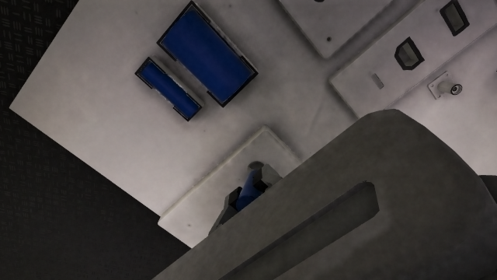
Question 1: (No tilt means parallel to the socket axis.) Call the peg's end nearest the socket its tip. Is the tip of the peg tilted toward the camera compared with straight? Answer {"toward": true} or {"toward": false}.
{"toward": false}

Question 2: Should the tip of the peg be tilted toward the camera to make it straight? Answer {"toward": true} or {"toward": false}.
{"toward": true}

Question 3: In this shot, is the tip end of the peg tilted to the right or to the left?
It's tilted to the right.

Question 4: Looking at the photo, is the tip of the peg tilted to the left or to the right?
To the right.

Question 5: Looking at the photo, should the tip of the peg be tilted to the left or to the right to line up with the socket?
To the left.

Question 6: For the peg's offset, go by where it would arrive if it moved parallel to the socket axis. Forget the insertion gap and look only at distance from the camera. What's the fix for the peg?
Move it toward the camera.

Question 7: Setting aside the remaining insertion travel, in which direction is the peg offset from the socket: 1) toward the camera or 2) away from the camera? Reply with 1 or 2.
2

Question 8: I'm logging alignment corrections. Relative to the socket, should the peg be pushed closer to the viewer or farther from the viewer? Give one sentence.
It should be pushed closer to the viewer.
